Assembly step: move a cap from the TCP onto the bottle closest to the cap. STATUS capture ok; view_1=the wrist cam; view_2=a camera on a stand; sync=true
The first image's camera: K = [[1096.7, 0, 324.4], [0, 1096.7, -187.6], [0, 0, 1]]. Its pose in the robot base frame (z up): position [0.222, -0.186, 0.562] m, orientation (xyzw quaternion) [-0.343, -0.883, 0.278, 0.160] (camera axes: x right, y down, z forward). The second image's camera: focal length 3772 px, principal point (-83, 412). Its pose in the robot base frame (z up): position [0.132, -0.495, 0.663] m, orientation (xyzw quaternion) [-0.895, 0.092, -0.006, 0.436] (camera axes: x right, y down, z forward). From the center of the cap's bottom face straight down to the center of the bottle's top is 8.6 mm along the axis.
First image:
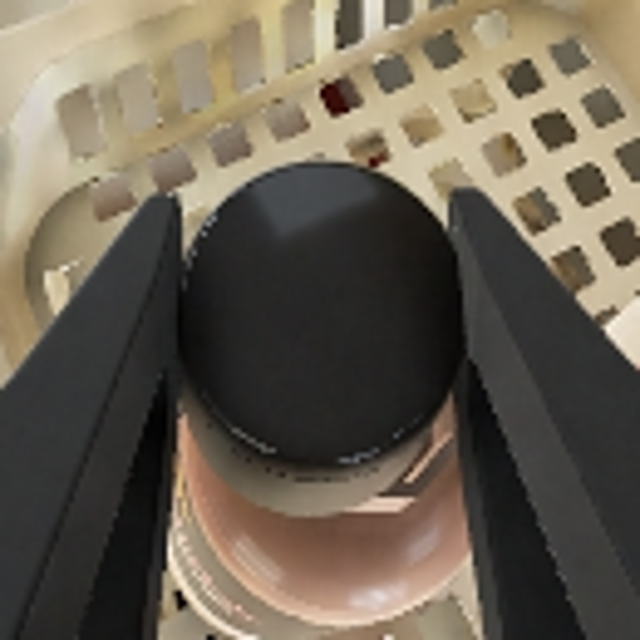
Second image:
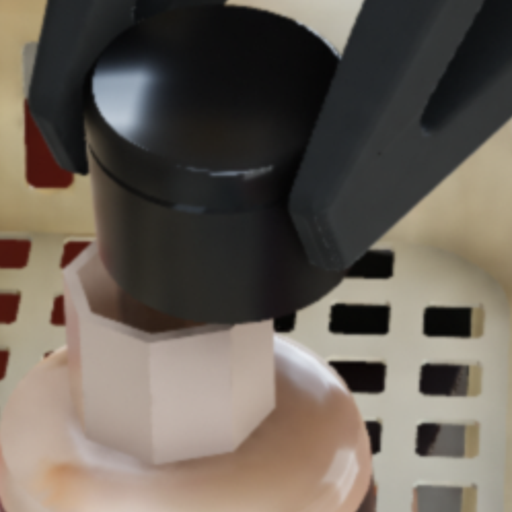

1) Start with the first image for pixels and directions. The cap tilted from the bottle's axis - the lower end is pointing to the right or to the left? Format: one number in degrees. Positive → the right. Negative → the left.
+4.0
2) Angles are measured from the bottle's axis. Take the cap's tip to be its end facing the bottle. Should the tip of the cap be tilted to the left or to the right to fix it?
The tip should be tilted to the left.
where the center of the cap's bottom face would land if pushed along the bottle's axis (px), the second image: (229, 303)
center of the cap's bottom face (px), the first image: (310, 363)
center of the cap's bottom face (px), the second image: (227, 234)
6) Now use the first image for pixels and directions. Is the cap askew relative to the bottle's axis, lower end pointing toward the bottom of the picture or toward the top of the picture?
down
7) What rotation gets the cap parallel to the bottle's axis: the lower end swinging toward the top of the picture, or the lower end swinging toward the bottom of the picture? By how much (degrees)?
up, 4.1°
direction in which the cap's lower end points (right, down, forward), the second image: [0.05, 0.72, 0.70]
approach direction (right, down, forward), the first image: [-0.09, 0.60, 0.79]
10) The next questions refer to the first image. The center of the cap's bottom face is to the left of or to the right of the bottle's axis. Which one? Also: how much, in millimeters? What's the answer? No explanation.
left, 7.8 mm
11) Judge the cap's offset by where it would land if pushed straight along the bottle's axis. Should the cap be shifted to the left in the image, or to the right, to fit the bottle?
It should be shifted to the right.
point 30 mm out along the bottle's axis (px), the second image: (157, 30)
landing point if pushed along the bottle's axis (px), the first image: (303, 379)
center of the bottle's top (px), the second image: (166, 278)
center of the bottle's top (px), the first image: (375, 386)
